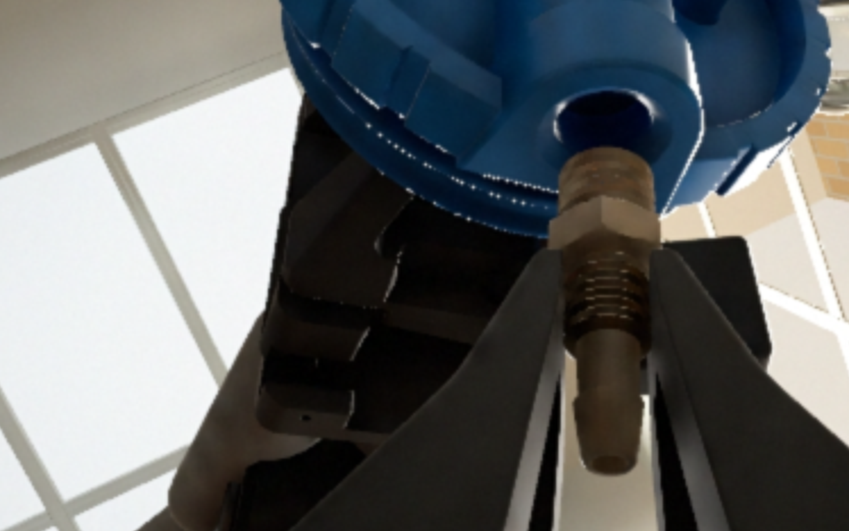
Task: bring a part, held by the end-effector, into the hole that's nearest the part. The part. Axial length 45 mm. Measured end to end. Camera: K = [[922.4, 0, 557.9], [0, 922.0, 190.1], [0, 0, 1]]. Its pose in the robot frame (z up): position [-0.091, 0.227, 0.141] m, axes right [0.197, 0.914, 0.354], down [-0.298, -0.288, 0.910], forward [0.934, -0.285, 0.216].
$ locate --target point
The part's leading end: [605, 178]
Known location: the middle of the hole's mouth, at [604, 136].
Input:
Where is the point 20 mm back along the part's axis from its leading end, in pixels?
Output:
[607, 287]
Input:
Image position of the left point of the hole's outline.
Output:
[542, 142]
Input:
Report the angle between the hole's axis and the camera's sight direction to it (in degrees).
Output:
47
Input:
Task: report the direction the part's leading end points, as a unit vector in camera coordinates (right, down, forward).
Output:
[0.03, -0.70, 0.71]
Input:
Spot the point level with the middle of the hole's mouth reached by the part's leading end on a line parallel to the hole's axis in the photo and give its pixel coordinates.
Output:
[604, 161]
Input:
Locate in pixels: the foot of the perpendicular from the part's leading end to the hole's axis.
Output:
[605, 153]
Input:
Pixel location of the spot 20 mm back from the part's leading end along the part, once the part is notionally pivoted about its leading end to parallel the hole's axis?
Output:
[618, 297]
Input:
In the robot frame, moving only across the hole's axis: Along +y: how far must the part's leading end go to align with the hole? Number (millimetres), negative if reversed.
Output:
2
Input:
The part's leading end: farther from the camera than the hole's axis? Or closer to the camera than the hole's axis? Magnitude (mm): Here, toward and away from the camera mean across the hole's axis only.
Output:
5 mm farther
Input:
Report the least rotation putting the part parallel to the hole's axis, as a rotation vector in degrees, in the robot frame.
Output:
[-1, 7, -1]
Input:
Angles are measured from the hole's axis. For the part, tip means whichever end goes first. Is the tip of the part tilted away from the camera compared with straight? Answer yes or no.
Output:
yes
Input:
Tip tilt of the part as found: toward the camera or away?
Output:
As found, the tip is tilted 6° away from the camera.
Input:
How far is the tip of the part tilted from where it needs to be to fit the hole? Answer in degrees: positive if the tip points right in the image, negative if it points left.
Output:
+4°
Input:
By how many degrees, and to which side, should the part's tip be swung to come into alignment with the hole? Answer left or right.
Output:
4 degrees, left
